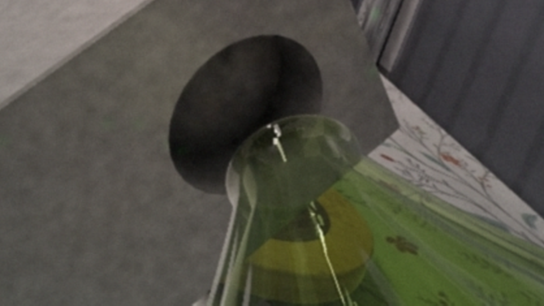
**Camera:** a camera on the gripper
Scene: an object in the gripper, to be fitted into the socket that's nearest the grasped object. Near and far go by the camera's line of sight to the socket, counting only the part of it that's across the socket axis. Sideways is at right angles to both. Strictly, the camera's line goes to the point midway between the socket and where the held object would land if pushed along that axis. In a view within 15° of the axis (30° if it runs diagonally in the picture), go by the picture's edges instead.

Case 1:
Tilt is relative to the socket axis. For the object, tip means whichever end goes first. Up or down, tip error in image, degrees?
Up 17°
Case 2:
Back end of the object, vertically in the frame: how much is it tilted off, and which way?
17°, down
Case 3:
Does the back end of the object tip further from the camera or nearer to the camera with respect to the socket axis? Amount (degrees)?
6 degrees nearer
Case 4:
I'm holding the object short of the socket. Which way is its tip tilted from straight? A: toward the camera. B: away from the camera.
B
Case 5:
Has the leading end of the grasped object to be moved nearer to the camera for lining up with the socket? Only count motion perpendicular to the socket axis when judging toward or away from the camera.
yes
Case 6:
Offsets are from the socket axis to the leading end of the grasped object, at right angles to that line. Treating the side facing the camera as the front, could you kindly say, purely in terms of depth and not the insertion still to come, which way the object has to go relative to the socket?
Toward the front
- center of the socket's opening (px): x=250, y=117
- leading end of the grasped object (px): x=292, y=166
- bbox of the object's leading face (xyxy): [224, 111, 358, 217]
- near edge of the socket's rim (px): x=198, y=68
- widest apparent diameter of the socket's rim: 178 px
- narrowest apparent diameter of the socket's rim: 131 px
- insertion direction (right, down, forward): [-0.50, -0.36, 0.79]
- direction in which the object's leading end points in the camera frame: [-0.23, -0.50, 0.83]
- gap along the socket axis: 13.5 mm
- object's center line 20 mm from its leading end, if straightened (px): x=349, y=219
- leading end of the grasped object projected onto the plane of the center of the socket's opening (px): x=260, y=137
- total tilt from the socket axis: 18 degrees
